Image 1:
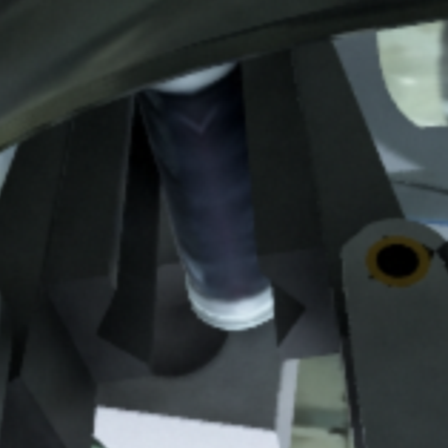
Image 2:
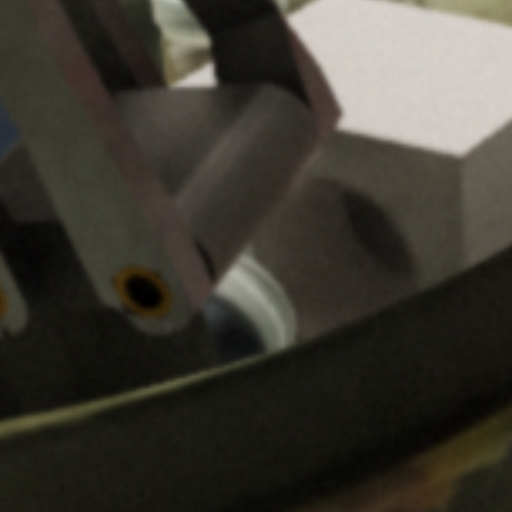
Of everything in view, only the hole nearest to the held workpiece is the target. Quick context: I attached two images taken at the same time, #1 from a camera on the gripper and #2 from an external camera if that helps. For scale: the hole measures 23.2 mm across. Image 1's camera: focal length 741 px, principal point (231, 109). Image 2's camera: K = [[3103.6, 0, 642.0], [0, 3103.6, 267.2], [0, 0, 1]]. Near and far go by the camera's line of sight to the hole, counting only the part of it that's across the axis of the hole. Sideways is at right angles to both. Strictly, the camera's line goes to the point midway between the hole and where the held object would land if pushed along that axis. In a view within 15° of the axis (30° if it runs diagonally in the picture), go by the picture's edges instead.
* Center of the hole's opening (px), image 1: (173, 317)
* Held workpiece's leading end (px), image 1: (240, 289)
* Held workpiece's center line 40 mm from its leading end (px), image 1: (202, 124)
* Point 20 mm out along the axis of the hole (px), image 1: (154, 275)
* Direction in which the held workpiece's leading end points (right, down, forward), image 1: [0.17, 0.81, 0.57]
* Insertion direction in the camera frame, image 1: [0.11, 0.60, 0.79]
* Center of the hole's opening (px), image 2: (333, 266)
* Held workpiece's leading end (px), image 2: (222, 298)
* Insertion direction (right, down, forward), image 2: [0.44, -0.39, 0.81]
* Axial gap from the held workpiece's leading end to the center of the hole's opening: 4.6 mm
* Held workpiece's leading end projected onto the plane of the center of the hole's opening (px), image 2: (242, 284)
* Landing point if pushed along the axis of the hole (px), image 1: (242, 298)
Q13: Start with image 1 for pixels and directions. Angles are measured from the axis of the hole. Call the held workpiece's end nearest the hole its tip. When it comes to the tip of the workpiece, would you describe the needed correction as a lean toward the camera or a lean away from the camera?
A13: Away
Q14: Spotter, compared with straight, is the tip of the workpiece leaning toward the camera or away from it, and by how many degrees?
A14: Toward the camera, 18°
